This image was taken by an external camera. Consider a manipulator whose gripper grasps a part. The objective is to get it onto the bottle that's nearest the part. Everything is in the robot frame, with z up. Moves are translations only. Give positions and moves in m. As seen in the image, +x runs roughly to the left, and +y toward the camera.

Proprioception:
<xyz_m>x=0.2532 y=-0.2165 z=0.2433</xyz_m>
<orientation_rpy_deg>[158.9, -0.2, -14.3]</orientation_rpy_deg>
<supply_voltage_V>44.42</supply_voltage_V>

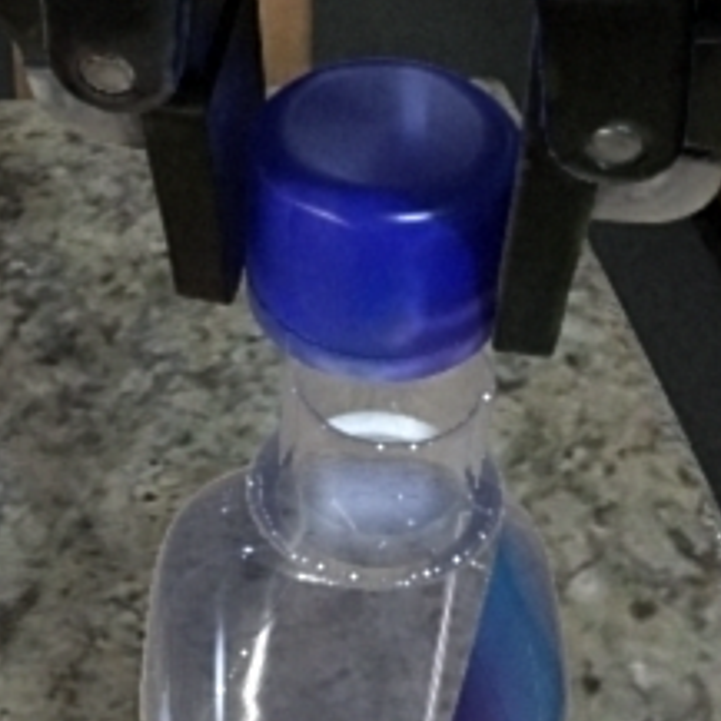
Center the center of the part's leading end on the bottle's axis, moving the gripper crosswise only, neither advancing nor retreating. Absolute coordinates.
x=0.2516 y=-0.2096 z=0.2433
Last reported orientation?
[158.9, -0.2, -14.3]
